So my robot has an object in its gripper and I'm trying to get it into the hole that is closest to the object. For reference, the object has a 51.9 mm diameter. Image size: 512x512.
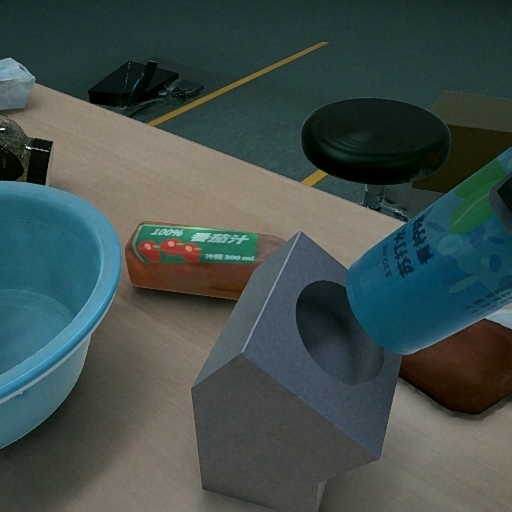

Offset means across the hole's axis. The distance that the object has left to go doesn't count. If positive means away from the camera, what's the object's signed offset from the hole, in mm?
+9 mm

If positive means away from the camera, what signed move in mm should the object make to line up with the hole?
-9 mm
